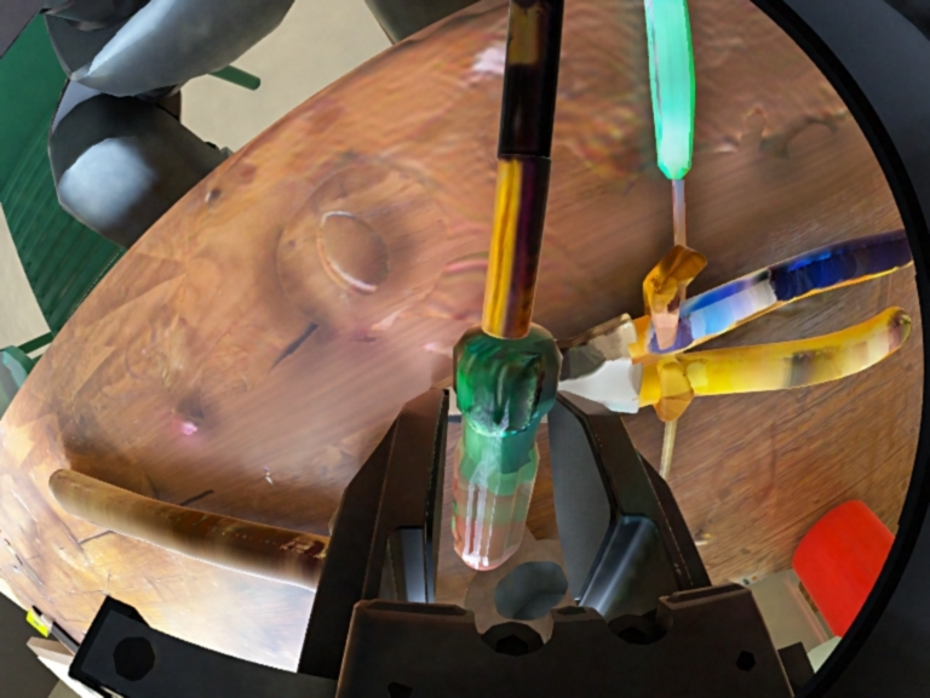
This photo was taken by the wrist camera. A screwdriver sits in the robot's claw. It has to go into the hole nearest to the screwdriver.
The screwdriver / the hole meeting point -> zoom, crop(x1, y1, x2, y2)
crop(270, 328, 640, 698)
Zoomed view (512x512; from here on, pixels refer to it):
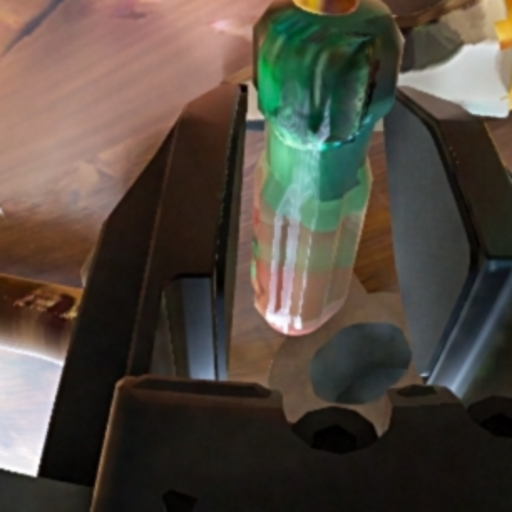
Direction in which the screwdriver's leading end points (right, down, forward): [-0.05, 0.88, 0.48]
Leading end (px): (295, 310)
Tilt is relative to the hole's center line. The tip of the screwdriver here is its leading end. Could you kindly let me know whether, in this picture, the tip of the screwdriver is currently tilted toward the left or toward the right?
The tip is tilted toward the left.
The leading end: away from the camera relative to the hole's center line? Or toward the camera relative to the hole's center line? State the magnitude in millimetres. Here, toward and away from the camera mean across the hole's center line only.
6.7 mm away
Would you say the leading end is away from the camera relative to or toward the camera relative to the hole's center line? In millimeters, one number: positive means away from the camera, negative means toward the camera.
6.7
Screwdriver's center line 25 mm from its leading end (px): (305, 246)
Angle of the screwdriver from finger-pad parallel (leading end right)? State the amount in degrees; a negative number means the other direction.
-1
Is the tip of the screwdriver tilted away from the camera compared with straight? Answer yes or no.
yes
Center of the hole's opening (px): (359, 361)
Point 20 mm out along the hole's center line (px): (338, 314)
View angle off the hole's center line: 40°
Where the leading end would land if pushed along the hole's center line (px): (320, 359)
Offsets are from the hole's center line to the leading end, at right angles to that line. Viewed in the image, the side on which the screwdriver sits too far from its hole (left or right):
Left
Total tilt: 25°
